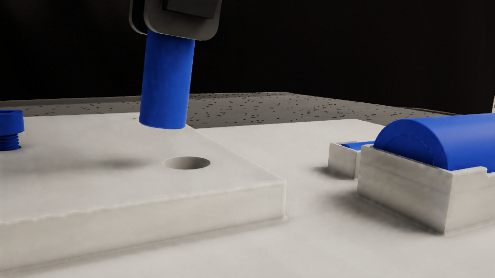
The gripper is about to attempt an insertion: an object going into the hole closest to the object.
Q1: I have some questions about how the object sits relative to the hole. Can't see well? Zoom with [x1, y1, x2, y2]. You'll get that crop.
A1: [30, 0, 270, 240]
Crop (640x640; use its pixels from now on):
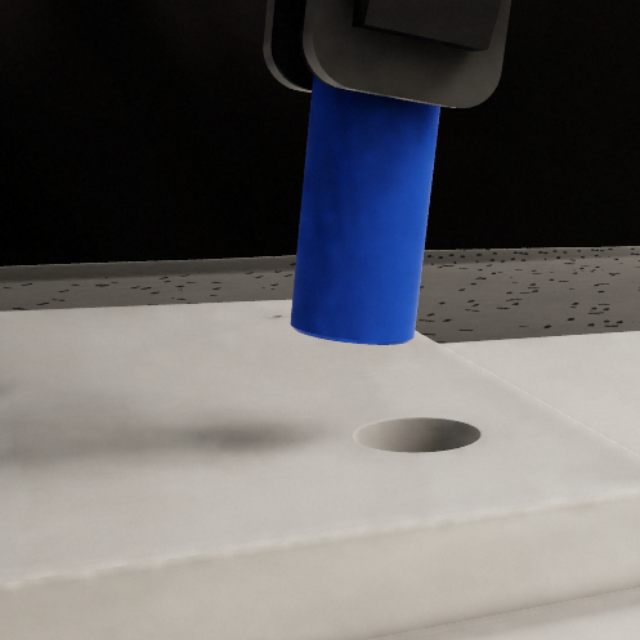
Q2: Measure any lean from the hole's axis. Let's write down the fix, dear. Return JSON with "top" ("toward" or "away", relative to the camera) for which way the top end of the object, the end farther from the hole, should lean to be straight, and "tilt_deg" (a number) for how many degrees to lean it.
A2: {"top": "toward", "tilt_deg": 2}
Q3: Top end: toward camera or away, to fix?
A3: toward
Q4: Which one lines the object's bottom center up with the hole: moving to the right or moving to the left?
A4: right
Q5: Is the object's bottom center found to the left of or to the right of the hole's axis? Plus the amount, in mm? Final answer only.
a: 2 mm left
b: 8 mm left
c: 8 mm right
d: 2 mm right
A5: b
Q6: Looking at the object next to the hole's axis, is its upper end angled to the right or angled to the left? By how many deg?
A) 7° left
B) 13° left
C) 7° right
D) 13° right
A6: C
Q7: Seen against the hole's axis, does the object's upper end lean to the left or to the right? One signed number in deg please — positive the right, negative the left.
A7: 7
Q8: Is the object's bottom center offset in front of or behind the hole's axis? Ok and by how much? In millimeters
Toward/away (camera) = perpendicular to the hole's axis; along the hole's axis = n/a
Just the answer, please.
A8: in front, 2 mm
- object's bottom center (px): [352, 333]
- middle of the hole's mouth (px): [418, 433]
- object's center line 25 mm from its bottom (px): [373, 137]
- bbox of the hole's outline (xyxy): [354, 416, 480, 451]
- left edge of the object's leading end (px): [290, 326]
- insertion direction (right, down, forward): [-0.03, 0.97, 0.22]
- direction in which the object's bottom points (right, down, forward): [-0.14, 0.98, 0.17]
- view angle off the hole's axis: 74°
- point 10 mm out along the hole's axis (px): [417, 361]
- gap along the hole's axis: 14 mm
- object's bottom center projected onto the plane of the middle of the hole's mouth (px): [354, 439]
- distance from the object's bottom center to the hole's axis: 9 mm
